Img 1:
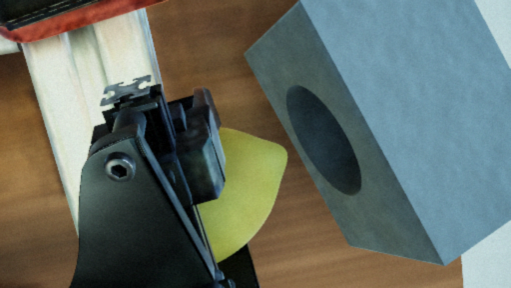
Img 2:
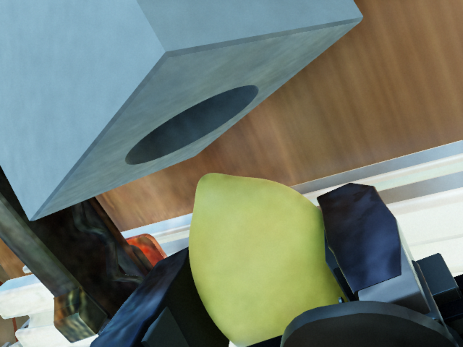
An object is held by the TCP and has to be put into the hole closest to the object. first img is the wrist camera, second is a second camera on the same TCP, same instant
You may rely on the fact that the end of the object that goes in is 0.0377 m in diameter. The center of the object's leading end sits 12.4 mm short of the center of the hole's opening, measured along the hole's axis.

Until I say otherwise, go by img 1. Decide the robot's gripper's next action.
Tilt the object's tail end 4° toward the bottom of the picture and 11° toward the viewer, pivoting on its leading end. Shift the object 3.0 mm toward the bottom of the picture and 2.8 mm away from the viewer. Then guide it straight in.
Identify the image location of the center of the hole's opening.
[321, 141]
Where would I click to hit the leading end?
[286, 150]
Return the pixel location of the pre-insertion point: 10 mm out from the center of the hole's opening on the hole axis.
[295, 157]
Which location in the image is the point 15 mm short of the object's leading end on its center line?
[242, 173]
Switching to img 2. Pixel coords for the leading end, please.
[203, 175]
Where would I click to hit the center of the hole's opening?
[193, 126]
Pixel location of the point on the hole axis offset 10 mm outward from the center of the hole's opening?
[212, 159]
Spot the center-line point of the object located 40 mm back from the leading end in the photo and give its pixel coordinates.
[291, 295]
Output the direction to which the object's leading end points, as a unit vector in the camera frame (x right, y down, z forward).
[-0.59, -0.80, -0.09]
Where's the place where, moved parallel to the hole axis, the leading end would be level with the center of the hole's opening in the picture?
[180, 134]
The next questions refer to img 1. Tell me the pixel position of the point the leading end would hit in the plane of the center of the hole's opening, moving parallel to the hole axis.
[319, 131]
